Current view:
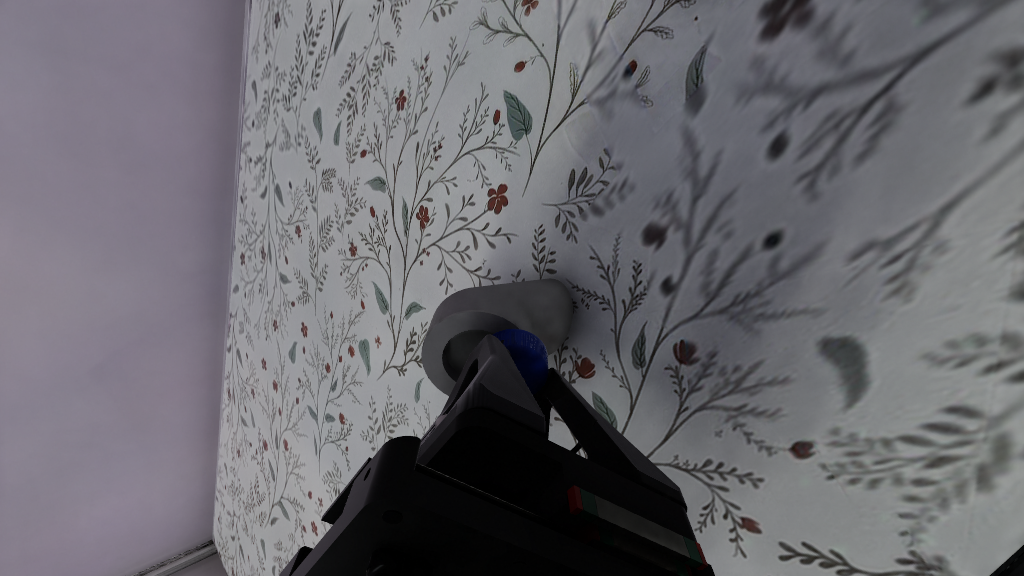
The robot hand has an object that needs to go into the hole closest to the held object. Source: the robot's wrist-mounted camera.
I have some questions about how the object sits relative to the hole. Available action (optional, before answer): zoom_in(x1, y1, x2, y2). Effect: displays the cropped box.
zoom_in(350, 220, 620, 490)
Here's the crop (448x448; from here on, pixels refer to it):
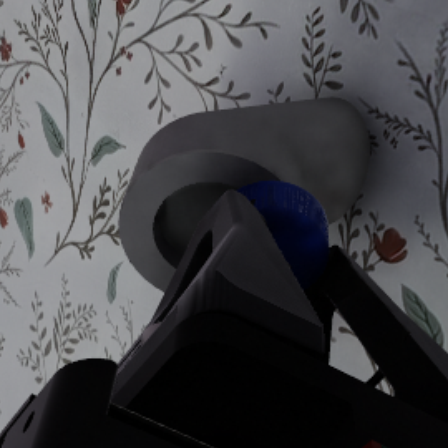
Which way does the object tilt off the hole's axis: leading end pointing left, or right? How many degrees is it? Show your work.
Leading end at (271, 227)
10 mm back along its center line: (271, 251)
If it were straight, that would be at (270, 249)
The difference has a component of 0.7 px right
At about 3.93 px/mm, that's 0.7 / 3.93 = 0.2 mm
Its rear end leans asin(0.2 / 10) = 1° that way, so its leading end points left
Final answer: 1° left
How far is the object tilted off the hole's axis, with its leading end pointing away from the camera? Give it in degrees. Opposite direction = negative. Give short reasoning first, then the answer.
If it were straight, the object would be seen about 35° from end-on
It's seen about 38° from end-on
Its rear end leans 38 - 35 = 3° away from the camera, so its leading end points towards the camera
Final answer: -3
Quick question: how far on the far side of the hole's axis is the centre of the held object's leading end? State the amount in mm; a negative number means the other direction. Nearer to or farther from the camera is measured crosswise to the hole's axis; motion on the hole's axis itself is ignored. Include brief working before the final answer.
Leading end at (271, 227), hole at (211, 233)
Gap along the axis ≈ 1.8 mm
Pushed straight in, it lands at (271, 223)
Its miss has a component of 14.4 px towards the camera
Scale that way ≈ 3.08 px/mm
Offset = 14.4 / 3.08 = 4.7 mm
Final answer: -4.7
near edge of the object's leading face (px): (276, 180)
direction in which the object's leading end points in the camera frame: [0.00, -0.48, 0.87]
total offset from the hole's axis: 16.4 mm
